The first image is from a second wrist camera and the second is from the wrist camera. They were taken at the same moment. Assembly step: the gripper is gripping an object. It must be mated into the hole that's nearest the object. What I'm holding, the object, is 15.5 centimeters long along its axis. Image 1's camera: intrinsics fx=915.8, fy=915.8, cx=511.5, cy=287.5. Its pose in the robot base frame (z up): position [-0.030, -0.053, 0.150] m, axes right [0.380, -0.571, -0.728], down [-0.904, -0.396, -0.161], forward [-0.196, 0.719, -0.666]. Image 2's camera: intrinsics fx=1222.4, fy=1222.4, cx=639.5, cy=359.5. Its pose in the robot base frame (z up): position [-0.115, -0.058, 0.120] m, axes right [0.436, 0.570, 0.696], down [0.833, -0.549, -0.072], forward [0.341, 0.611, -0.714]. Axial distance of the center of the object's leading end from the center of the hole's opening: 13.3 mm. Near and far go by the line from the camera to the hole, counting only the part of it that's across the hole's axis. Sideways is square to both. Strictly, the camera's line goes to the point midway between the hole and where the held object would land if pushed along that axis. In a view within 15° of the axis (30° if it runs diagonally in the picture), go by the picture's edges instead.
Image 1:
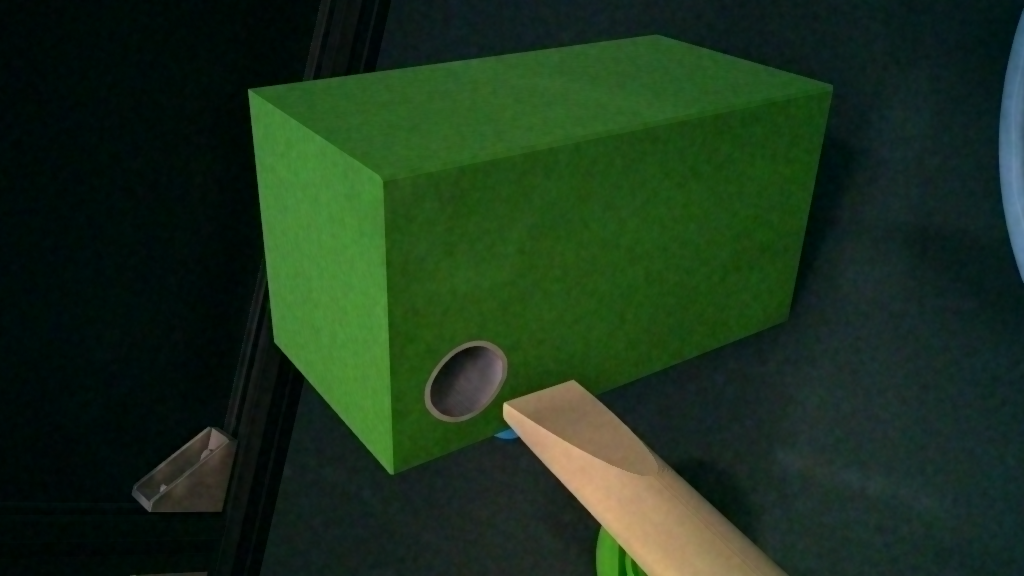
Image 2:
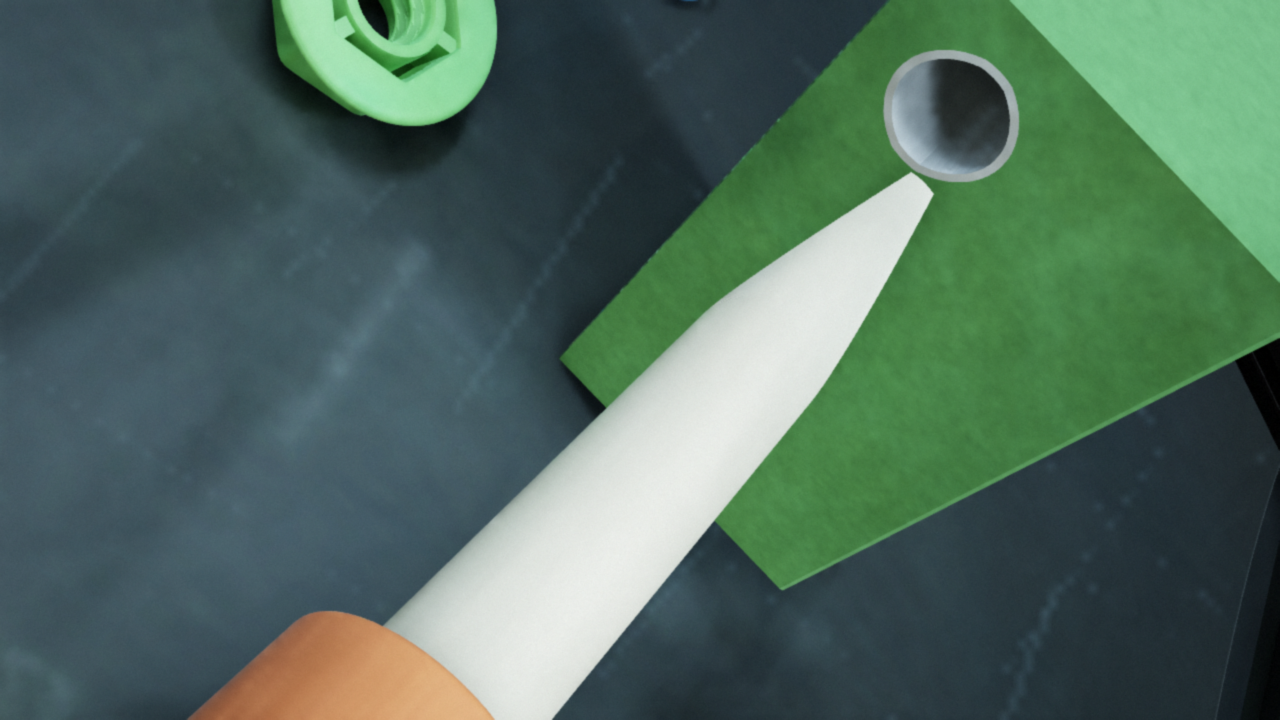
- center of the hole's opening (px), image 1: [467, 381]
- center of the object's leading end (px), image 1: [537, 397]
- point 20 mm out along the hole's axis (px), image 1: [537, 443]
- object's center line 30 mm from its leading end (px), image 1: [652, 512]
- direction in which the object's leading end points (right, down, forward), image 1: [-0.49, -0.42, 0.76]
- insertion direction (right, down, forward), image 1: [-0.57, -0.40, 0.72]
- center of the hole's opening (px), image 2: [949, 118]
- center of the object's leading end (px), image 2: [885, 217]
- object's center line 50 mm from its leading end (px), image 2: [631, 494]
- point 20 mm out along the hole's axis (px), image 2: [864, 205]
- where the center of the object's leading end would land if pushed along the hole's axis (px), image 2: [938, 161]
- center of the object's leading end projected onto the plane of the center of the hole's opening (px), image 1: [491, 359]
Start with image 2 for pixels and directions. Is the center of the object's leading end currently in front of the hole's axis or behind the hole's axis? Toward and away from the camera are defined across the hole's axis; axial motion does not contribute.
behind
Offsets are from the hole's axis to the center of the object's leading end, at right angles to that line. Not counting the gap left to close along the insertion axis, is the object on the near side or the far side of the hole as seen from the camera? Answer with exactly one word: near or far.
far
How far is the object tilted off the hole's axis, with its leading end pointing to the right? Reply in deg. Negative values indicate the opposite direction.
0
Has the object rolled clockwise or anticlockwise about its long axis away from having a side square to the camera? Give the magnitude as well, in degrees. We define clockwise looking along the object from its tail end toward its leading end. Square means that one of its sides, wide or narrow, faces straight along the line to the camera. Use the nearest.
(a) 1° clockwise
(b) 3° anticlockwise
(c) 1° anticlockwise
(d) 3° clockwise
d
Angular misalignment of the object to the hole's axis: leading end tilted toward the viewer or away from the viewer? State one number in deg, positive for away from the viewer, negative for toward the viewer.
6
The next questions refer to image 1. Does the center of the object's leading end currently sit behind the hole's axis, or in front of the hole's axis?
behind
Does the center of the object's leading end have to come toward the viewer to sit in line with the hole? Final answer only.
yes
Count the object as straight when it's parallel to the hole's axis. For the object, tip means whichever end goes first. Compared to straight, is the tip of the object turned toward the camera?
No
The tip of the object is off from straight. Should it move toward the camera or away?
toward
